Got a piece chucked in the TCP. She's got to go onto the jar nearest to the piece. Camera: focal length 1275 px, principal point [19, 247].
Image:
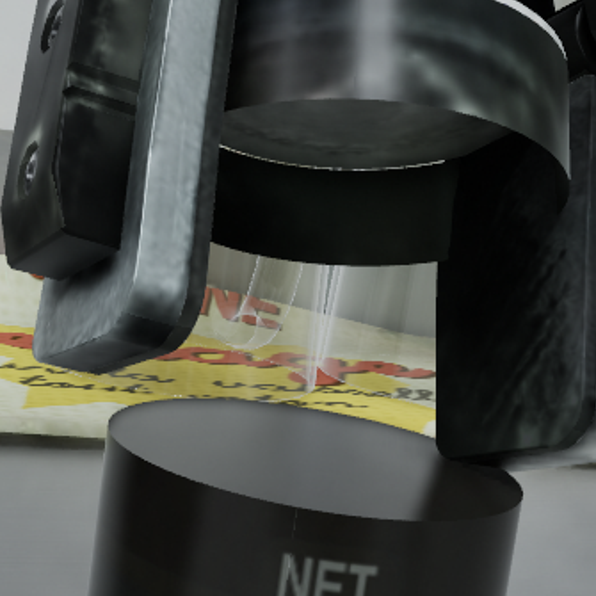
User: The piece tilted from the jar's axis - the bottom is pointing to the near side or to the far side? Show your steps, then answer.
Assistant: If it were straight, the piece would be seen about 87° from end-on
It's seen about 113° from end-on
Its top leans 113 - 87 = 26° to the far side, so its bottom points to the near side
=> near side

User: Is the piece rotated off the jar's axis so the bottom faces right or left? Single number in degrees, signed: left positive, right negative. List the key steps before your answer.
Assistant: Bottom at [343, 194]
10 mm back along its center line: [348, 102]
If it were straight, that would be at [358, 91]
The difference has a component of 9.1 px left
At about 10.49 px/mm, that's 9.1 / 10.49 = 0.9 mm
Its top leans asin(0.9 / 10) = 5° that way, so its bottom points right
=> -5

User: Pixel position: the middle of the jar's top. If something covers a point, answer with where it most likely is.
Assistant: [308, 450]

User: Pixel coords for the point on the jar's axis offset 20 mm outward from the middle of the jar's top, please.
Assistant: [337, 252]

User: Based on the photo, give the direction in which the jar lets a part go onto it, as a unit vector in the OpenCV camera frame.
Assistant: [-0.11, 0.99, 0.12]

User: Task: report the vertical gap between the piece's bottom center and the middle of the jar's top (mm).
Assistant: 25.7 mm

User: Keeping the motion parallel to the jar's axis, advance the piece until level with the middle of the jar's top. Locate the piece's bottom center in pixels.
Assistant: [306, 449]

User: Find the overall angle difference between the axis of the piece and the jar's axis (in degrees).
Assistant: 27°
